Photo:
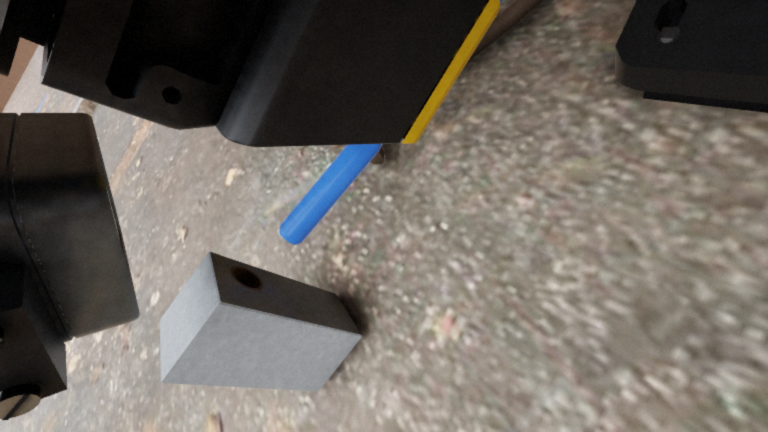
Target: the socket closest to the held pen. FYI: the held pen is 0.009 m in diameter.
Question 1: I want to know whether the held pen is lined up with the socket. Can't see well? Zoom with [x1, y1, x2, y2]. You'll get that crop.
[210, 140, 370, 300]
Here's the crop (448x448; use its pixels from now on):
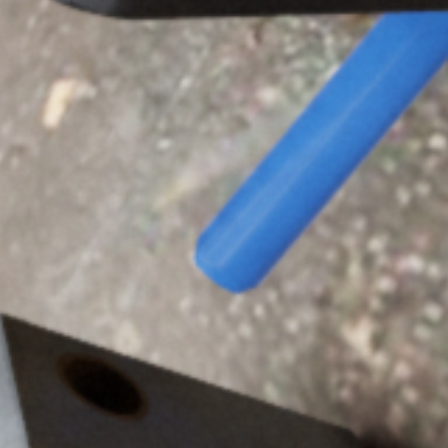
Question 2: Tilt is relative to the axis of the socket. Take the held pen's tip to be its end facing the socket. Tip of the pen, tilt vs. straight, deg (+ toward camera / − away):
2.2°
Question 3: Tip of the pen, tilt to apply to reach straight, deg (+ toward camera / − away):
-2.2°
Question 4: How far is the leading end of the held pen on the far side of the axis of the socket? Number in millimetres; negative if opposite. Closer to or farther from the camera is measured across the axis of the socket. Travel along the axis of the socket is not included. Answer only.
3
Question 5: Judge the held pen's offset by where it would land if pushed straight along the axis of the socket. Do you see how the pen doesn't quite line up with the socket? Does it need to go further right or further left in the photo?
It needs to go further left.
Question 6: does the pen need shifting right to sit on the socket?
no
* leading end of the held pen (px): (218, 274)
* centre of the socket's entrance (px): (104, 386)
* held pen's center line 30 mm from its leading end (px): (380, 80)
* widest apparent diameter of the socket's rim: 87 px
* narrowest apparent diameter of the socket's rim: 40 px
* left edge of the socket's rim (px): (66, 362)
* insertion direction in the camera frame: [-0.61, 0.79, 0.09]
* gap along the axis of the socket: 18 mm
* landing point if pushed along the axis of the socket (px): (131, 391)
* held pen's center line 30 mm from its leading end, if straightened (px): (369, 71)
